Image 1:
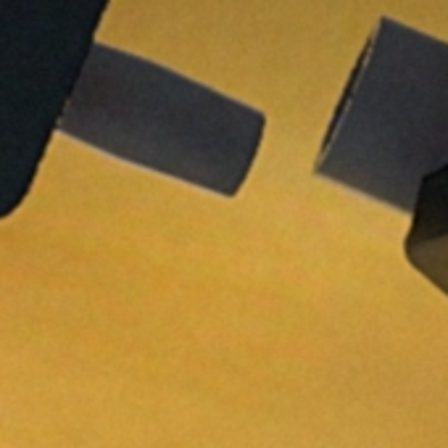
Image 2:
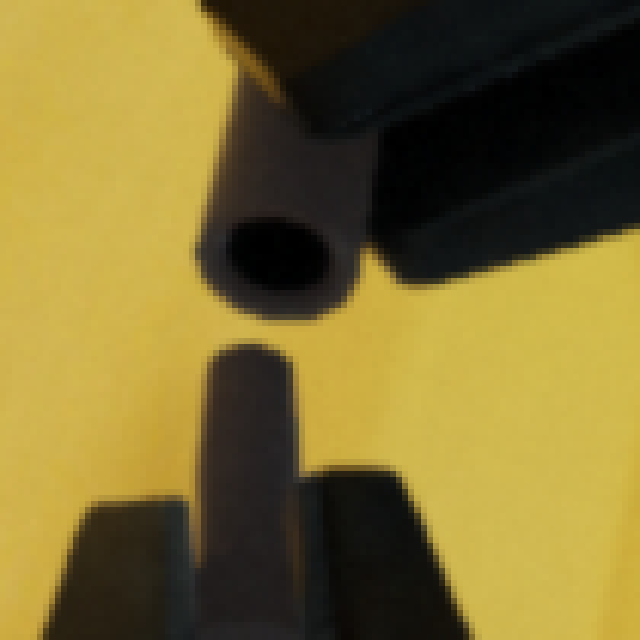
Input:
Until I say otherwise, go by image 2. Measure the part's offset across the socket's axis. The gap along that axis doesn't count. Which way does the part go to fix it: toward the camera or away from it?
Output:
Toward the camera, 5 mm.
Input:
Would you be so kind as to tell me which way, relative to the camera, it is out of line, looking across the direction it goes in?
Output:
Away from the camera
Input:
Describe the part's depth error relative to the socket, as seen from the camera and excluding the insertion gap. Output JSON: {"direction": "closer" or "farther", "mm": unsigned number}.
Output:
{"direction": "farther", "mm": 5}
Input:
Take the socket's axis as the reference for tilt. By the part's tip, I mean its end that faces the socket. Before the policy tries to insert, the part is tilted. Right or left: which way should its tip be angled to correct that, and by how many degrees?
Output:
Right, 9 degrees
